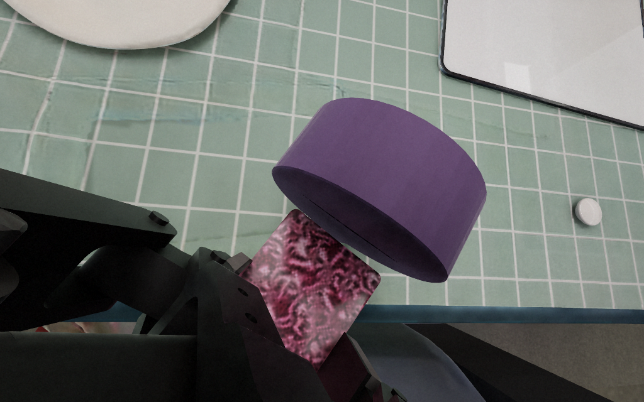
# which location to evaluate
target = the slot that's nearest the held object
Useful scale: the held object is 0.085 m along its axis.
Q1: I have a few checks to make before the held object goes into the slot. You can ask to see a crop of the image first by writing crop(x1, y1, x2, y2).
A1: crop(200, 150, 420, 370)
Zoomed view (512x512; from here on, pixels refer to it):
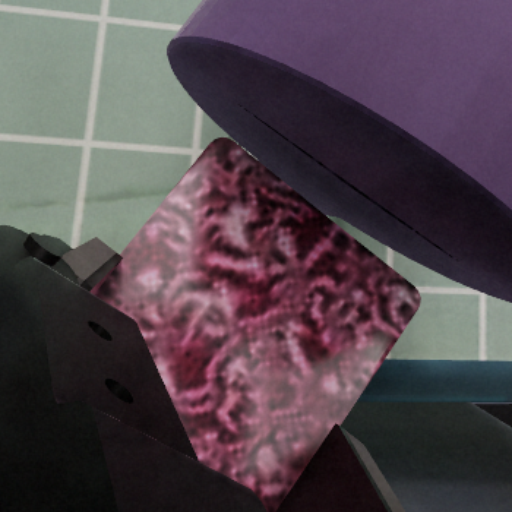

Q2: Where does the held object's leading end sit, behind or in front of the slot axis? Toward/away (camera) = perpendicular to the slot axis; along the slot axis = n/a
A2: Behind

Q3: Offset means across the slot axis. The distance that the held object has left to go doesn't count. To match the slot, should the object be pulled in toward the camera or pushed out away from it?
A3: Pulled in

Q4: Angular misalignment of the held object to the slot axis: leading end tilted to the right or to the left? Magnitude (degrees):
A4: Right, 4°

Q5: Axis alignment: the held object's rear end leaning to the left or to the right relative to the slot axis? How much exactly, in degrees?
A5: Left, 4°

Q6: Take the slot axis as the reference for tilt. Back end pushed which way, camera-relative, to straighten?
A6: Toward the camera.
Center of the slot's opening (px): [347, 183]
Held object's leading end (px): [324, 213]
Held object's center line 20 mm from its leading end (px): [265, 292]
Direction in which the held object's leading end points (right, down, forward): [0.61, -0.77, 0.17]
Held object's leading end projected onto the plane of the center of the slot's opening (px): [342, 185]
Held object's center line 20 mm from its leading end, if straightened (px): [271, 296]
